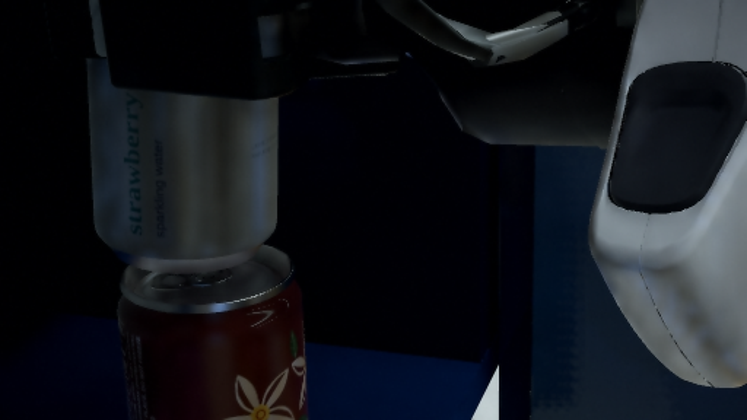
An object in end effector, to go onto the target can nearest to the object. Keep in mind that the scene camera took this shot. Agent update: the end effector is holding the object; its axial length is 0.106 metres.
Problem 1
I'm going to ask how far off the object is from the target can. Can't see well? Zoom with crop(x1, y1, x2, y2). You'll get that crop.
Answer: crop(0, 40, 350, 390)
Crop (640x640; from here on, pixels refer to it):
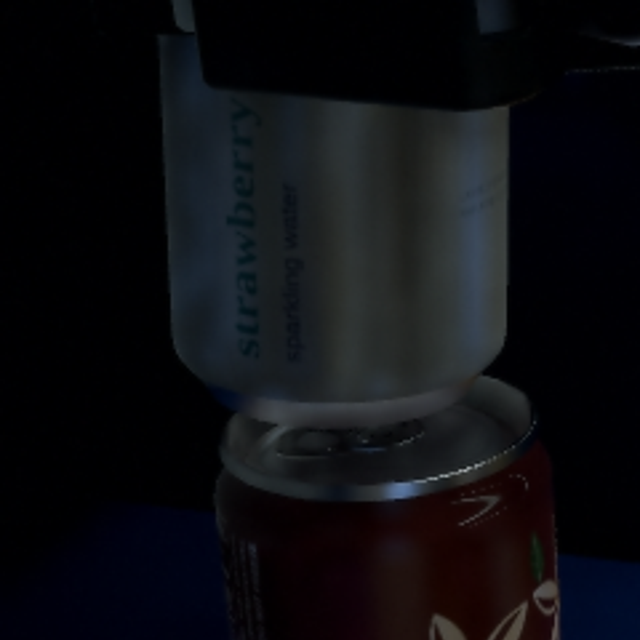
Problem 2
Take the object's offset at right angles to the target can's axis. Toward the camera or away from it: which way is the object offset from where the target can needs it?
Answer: Away
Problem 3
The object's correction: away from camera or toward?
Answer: Toward the camera.
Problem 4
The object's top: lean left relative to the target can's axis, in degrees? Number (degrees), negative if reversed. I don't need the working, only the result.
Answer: -4
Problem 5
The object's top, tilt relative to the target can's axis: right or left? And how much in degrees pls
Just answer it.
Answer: Right, 4°
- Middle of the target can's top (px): [380, 422]
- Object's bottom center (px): [342, 379]
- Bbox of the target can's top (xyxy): [221, 365, 538, 486]
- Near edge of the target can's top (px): [386, 485]
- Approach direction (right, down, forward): [0.03, 0.94, 0.34]
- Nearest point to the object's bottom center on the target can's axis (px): [378, 408]
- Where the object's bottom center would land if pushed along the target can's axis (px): [343, 393]
